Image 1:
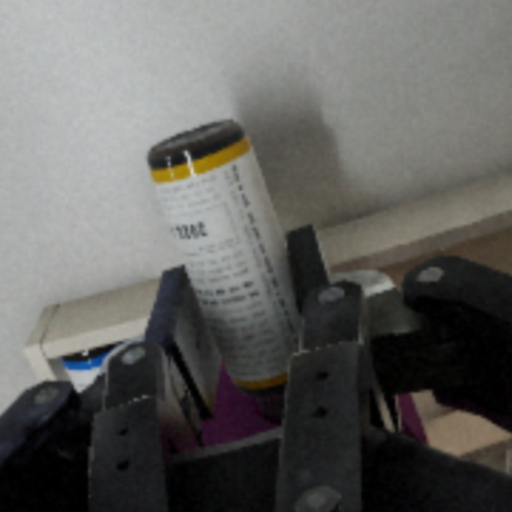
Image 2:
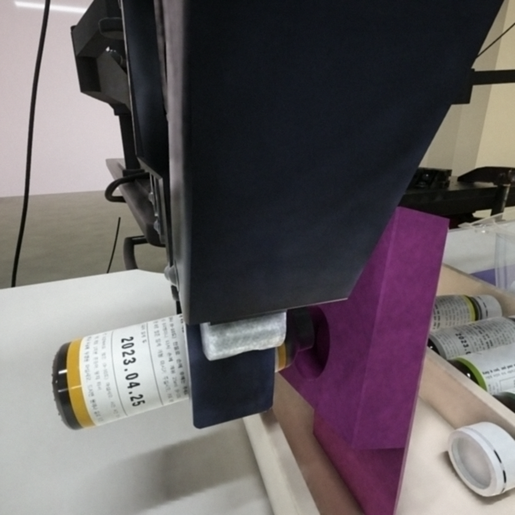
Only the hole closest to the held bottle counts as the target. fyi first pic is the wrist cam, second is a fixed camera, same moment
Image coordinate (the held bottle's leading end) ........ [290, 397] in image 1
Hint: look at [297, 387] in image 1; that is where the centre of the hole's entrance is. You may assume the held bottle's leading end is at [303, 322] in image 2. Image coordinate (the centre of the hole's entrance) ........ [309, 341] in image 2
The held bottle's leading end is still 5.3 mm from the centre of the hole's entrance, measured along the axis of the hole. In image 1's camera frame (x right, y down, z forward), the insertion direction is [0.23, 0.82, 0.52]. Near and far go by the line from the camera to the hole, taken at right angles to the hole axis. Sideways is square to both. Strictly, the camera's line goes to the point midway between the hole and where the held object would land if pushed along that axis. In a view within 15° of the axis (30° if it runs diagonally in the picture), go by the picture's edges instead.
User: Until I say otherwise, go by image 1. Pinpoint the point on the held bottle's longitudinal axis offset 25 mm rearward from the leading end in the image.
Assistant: [256, 312]

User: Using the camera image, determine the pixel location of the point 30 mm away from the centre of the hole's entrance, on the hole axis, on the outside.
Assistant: [263, 310]

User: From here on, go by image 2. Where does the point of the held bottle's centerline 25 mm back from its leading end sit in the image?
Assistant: [227, 343]

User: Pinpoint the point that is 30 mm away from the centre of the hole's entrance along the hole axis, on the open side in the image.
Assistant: [222, 334]

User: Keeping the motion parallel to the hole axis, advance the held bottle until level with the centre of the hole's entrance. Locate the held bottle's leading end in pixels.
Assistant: [317, 324]

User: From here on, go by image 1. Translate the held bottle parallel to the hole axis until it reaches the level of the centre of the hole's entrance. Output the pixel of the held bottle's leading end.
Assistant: [295, 409]

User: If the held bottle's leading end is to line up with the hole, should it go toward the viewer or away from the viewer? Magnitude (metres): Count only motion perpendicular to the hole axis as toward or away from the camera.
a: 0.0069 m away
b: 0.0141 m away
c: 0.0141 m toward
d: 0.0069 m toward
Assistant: a

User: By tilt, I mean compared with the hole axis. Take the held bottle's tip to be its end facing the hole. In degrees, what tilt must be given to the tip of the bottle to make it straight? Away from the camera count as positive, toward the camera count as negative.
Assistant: +20.7°

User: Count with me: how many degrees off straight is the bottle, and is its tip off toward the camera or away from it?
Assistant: 20.7 degrees, toward the camera.

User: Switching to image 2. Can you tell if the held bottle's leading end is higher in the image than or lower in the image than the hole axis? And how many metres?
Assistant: Higher, 0.0057 m

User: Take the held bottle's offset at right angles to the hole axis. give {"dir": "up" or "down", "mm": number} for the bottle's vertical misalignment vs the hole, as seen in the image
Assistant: {"dir": "up", "mm": 5.7}
